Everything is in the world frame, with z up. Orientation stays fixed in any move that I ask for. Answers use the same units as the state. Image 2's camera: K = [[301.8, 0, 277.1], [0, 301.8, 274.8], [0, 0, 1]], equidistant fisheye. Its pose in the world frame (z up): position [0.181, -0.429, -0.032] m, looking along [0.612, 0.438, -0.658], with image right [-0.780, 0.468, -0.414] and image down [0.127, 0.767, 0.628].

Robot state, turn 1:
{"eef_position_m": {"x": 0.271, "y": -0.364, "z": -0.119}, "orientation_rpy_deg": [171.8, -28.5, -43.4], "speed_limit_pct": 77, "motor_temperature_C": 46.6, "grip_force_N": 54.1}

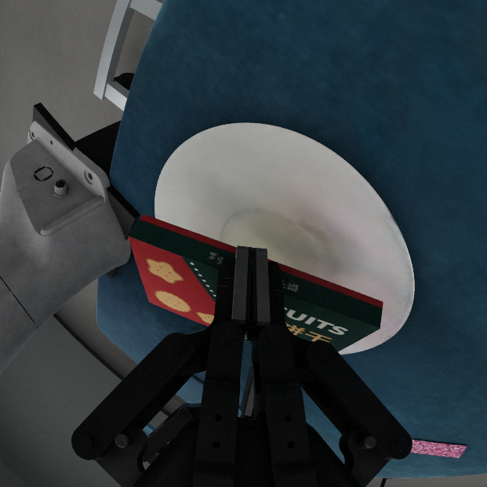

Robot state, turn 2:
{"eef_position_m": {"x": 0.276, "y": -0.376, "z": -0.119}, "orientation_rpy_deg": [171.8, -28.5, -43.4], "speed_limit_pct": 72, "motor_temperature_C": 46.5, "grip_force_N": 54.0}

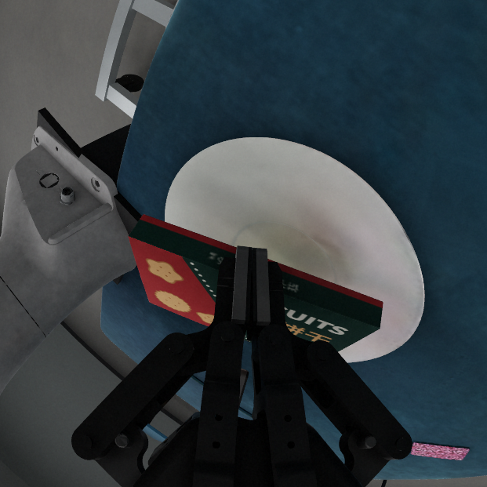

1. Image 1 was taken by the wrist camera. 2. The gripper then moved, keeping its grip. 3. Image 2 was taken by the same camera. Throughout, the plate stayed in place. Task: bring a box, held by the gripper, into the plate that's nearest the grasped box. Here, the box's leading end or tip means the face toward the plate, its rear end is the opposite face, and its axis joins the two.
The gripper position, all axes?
{"x": 0.276, "y": -0.376, "z": -0.119}
